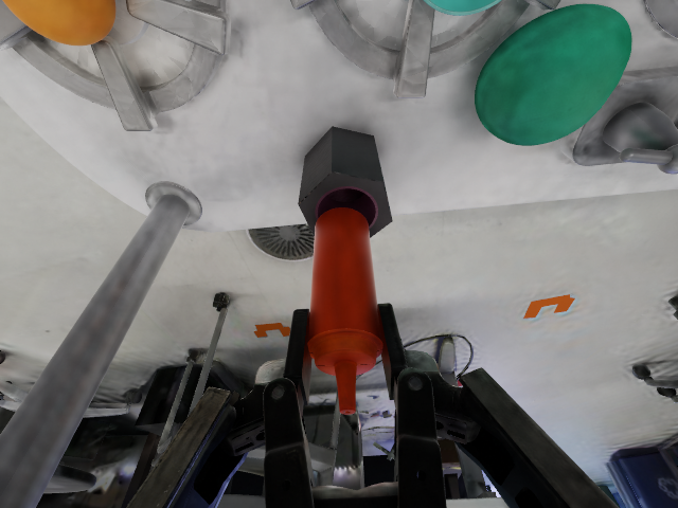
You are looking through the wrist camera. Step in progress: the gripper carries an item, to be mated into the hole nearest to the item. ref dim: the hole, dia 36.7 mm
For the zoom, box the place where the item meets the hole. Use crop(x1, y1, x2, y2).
crop(160, 110, 460, 410)
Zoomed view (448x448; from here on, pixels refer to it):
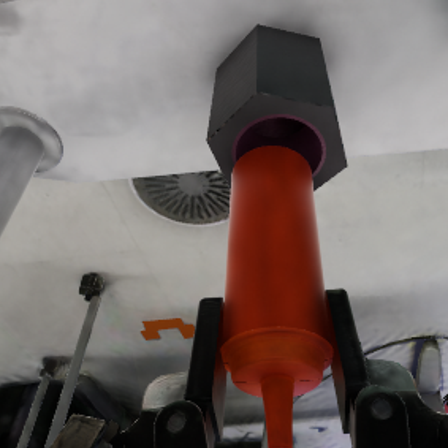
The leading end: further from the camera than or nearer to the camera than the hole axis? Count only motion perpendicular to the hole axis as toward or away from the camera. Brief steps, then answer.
Leading end at (271, 176), hole at (279, 154)
Gap along the axis ≈ 2.7 mm
Pushed straight in, it lands at (271, 172)
Its miss has a component of 17.8 px further from the camera
Scale that way ≈ 1.82 px/mm
Offset = 17.8 / 1.82 = 9.8 mm
So: Further
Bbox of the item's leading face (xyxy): [231, 144, 311, 205]
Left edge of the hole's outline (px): (235, 156)
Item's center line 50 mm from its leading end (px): (274, 268)
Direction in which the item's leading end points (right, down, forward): [-0.01, -0.71, 0.70]
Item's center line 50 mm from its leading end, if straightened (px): (274, 267)
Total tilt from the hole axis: 1 degree
